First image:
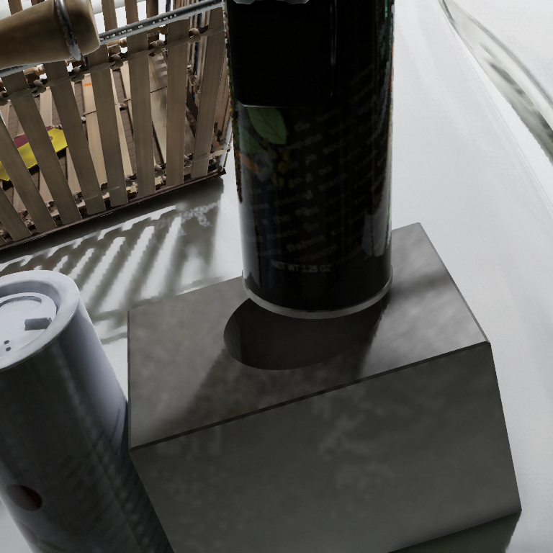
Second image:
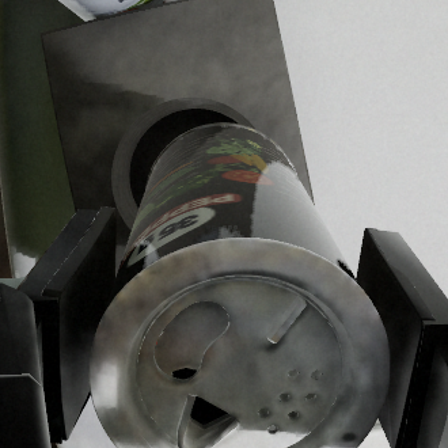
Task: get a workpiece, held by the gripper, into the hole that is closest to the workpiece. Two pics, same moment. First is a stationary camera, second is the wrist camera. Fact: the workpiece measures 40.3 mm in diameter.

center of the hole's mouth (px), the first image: [301, 317]
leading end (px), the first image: [317, 277]
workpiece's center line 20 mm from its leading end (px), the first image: [315, 211]
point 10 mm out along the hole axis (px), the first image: [292, 287]
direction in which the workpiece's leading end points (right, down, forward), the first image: [0.05, 0.85, 0.52]
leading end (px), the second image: [222, 199]
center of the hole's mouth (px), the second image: [191, 177]
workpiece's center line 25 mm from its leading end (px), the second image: [225, 228]
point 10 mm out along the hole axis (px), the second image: [189, 178]
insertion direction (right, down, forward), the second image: [-0.10, -0.16, 0.98]
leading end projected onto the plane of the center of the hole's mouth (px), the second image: [222, 197]
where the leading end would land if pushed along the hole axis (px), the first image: [322, 296]

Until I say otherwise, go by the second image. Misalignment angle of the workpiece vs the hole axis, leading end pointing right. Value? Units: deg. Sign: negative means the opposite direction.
-1

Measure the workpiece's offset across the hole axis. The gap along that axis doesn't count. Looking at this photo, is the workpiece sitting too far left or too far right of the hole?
It's sitting too far right.

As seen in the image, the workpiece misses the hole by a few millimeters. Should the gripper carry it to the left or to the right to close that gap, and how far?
To the left, 8.4 mm

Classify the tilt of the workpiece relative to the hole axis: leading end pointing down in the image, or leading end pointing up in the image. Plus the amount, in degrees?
12 deg up

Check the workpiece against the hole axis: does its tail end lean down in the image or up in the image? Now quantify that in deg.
12 deg down

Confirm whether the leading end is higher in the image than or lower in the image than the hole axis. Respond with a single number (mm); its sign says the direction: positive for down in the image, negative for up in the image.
+5.5

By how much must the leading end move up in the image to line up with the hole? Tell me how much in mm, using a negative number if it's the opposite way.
+5.5

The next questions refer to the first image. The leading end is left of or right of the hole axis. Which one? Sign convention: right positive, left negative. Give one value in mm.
+7.0

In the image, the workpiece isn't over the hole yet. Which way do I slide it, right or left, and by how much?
Left, 7.0 mm
